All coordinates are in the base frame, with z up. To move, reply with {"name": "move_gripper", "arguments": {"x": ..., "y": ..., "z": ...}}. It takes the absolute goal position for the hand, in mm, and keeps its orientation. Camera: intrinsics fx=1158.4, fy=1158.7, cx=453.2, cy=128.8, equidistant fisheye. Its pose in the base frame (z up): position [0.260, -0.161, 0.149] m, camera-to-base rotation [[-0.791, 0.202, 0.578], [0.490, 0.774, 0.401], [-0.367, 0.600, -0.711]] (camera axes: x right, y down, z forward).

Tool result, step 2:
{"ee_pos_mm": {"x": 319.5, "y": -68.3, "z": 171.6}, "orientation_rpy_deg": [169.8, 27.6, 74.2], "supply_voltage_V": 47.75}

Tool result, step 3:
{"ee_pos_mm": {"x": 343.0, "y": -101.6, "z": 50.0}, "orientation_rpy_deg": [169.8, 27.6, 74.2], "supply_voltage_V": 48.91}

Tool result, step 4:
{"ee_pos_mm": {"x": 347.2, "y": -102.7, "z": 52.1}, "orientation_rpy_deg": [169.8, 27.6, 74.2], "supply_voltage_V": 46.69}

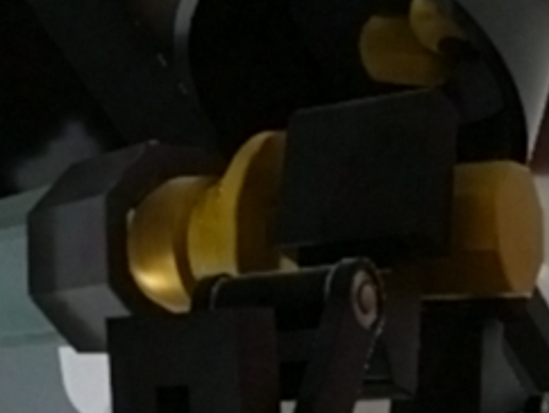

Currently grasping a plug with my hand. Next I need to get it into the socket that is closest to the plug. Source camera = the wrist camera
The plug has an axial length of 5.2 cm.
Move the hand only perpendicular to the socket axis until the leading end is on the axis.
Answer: {"name": "move_gripper", "arguments": {"x": 347.3, "y": -98.3, "z": 46.2}}

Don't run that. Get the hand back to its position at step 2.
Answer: {"name": "move_gripper", "arguments": {"x": 319.5, "y": -68.3, "z": 171.6}}

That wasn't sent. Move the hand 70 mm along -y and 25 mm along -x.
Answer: {"name": "move_gripper", "arguments": {"x": 322.2, "y": -172.7, "z": 52.1}}
